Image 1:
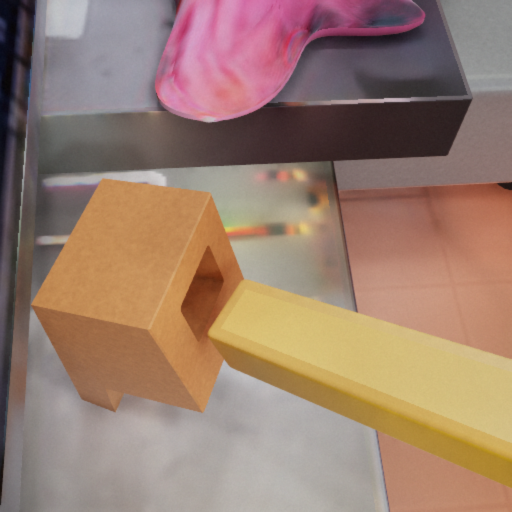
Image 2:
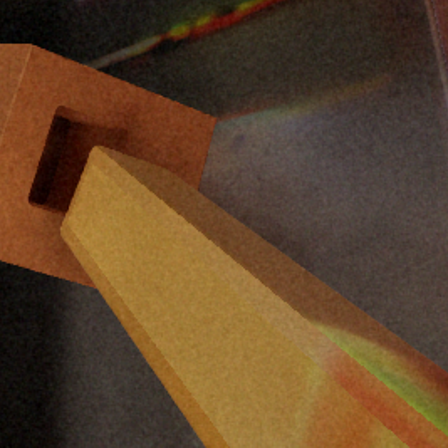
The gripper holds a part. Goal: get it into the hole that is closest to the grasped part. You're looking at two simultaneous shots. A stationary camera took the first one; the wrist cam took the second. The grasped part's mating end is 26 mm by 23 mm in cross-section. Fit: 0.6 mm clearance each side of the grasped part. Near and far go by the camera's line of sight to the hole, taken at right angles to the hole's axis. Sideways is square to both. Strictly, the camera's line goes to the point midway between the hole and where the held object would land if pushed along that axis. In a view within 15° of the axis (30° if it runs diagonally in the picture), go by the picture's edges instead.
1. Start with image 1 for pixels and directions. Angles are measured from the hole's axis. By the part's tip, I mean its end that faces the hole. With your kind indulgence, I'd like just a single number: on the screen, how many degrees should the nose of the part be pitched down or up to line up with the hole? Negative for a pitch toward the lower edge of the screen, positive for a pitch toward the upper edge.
-7°

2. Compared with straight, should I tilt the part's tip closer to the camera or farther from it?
Closer to the camera.

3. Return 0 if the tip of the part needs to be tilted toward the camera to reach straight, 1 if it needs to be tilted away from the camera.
0

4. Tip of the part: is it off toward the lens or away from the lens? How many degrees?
Away from the lens, 12°

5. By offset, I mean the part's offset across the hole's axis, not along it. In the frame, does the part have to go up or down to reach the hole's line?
It has to go up in the frame.

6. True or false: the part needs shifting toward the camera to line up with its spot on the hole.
True

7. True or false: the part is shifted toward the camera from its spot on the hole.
False

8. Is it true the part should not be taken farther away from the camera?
Yes
